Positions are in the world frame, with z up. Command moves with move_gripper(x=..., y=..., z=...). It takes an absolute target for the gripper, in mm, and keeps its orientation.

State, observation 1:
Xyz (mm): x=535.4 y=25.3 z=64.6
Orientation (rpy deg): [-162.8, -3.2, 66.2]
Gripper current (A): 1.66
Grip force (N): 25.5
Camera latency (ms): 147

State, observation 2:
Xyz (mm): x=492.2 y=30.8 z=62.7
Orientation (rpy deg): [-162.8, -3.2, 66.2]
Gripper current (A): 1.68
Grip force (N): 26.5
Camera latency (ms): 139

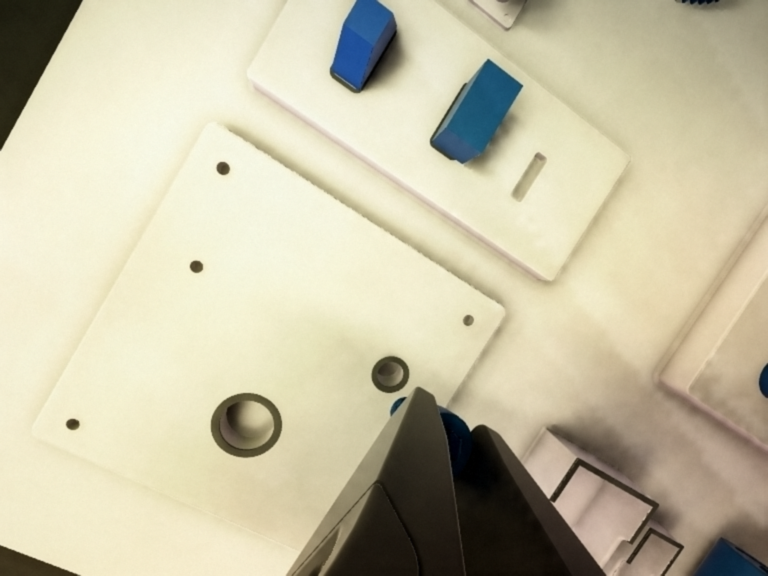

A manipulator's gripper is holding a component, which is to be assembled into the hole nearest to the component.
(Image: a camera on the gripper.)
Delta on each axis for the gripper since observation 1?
x=-43.2 y=5.5 z=-1.9
